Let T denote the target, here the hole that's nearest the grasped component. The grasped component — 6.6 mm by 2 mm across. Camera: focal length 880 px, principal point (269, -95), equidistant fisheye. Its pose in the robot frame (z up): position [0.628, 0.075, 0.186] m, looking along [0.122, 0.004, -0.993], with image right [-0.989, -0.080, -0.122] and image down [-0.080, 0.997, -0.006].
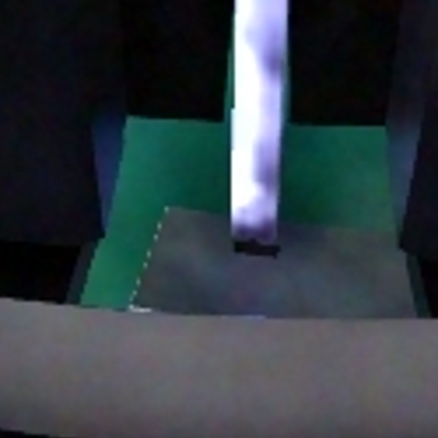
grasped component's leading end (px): (254, 235)
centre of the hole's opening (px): (255, 248)
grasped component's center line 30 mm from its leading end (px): (260, 66)
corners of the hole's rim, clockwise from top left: (233, 240), (279, 245), (277, 257), (229, 251)
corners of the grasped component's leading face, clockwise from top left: (235, 227), (276, 235), (273, 243), (231, 235)
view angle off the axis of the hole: 46 degrees
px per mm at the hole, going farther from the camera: 4.3
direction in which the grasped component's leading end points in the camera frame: [-0.04, 0.95, 0.30]
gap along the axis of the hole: 2.7 mm
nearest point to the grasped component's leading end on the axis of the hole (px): (255, 236)
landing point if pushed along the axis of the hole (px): (253, 247)

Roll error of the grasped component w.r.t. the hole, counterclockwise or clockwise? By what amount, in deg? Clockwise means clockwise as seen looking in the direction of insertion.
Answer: Unclear from this view: somewhere between 20 degrees clockwise and 9 degrees counterclockwise. I'd look again from closer, or from another side.

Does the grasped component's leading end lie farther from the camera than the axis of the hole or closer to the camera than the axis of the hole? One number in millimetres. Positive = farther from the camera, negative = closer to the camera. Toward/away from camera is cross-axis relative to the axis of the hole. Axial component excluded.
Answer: 0.3

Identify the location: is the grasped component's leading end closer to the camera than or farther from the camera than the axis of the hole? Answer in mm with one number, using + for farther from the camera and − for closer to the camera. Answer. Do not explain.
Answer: 0.3

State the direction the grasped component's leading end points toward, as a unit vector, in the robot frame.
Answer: [0.00, 0.96, -0.29]

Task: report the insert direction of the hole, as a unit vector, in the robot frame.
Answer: [0.00, 0.93, -0.37]

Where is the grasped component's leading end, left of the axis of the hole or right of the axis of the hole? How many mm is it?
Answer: left, 0.2 mm

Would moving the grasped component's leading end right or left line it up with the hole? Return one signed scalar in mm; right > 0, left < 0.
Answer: 0.2
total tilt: 4 degrees
